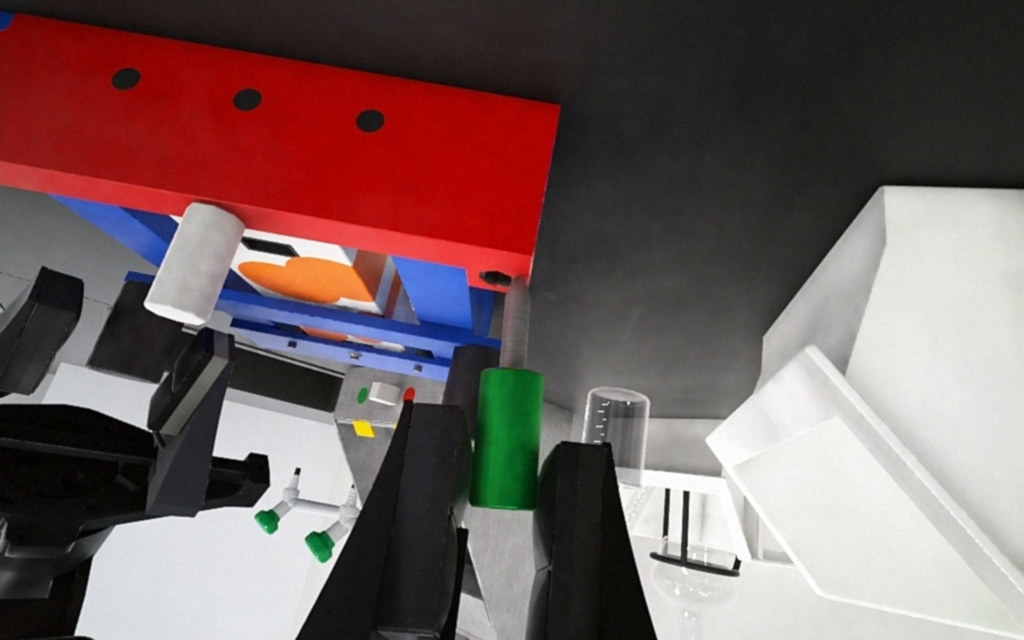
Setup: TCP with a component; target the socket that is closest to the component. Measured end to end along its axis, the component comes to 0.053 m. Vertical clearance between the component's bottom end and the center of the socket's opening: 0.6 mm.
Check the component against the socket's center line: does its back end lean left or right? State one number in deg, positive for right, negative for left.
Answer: 6.0
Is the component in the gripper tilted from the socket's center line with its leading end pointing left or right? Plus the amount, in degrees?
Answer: left, 6.0°
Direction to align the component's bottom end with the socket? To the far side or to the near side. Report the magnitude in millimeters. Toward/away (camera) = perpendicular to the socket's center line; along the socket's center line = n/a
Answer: far side, 5 mm
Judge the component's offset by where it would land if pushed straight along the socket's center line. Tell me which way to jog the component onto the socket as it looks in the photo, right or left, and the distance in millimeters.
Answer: Left, 5 millimeters
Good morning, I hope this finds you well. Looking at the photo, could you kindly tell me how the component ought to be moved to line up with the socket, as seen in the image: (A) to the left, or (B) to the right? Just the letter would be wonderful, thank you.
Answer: A
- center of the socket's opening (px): [497, 279]
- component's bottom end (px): [519, 277]
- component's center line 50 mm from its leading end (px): [502, 493]
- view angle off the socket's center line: 67.2°
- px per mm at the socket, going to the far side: 1.5
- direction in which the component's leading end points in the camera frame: [0.08, -0.94, 0.32]
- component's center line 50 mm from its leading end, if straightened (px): [478, 490]
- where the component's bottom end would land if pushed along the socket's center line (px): [519, 275]
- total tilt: 6.0°
